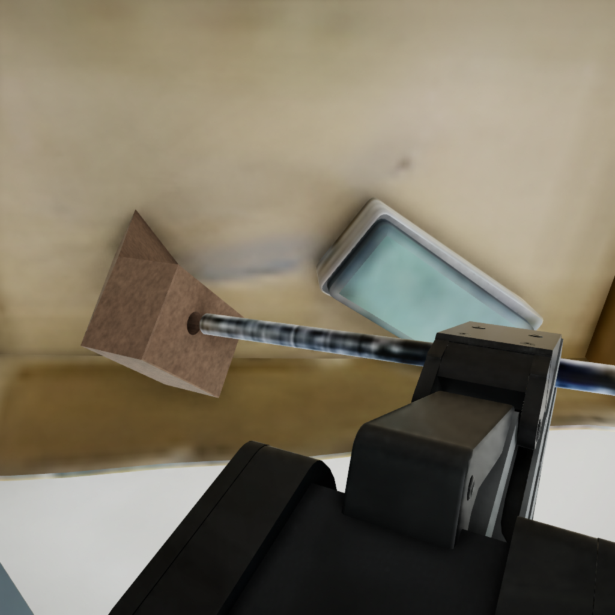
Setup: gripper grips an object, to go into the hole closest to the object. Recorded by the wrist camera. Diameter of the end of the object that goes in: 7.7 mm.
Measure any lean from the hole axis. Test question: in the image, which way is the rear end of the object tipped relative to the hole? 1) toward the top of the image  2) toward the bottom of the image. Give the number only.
1
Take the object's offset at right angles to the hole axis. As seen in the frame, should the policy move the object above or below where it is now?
Below
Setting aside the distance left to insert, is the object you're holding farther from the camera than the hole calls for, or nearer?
Farther
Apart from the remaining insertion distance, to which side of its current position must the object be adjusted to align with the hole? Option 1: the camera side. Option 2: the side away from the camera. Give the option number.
1
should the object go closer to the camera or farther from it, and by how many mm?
closer to the camera, 1 mm
